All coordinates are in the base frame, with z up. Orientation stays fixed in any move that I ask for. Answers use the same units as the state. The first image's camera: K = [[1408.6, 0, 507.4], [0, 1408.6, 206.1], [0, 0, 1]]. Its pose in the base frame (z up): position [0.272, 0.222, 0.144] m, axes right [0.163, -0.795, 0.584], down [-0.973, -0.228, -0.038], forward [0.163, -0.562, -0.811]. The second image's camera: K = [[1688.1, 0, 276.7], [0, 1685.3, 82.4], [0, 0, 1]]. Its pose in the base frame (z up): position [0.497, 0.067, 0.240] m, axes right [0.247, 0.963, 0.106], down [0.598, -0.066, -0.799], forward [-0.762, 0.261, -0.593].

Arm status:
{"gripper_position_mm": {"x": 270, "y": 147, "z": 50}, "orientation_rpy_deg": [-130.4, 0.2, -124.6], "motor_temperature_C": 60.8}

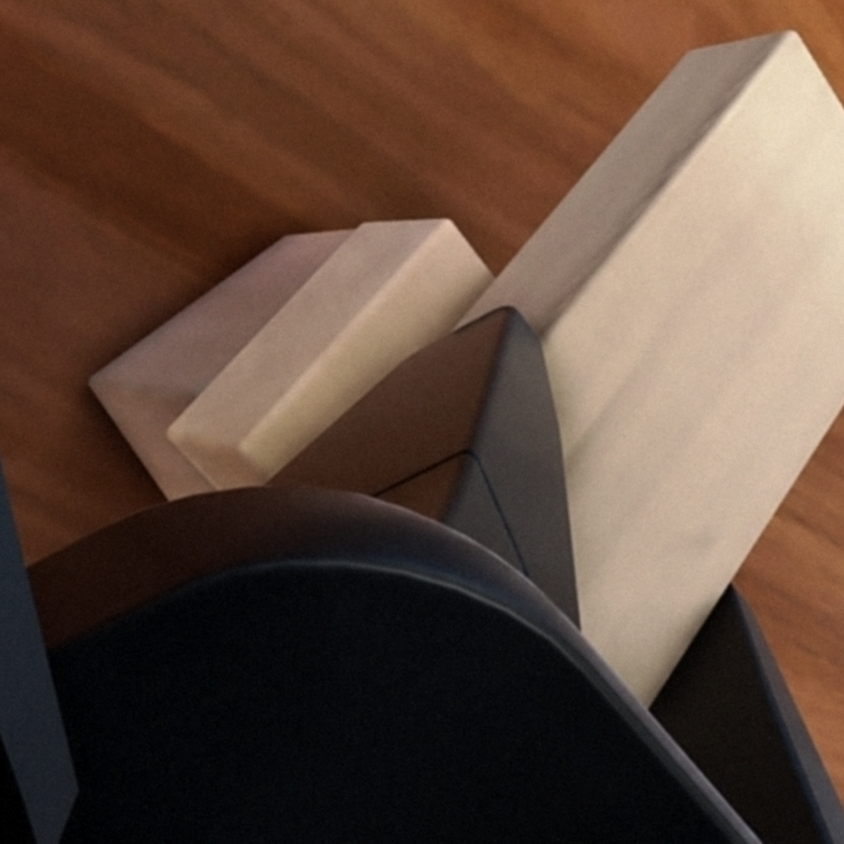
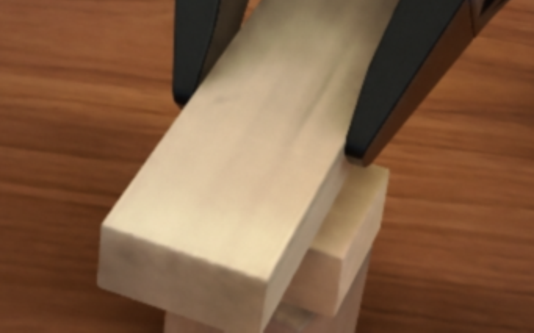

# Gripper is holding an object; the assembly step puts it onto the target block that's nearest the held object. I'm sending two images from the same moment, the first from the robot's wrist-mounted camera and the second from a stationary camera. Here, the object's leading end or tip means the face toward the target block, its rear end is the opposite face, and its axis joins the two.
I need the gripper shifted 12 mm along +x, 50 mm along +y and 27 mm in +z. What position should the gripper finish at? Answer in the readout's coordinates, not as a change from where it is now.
{"x": 282, "y": 197, "z": 77}

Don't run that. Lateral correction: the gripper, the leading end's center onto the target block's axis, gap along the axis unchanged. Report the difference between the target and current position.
{"x": 3, "y": 4, "z": 0}

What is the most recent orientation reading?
[-130.4, 0.2, -124.6]
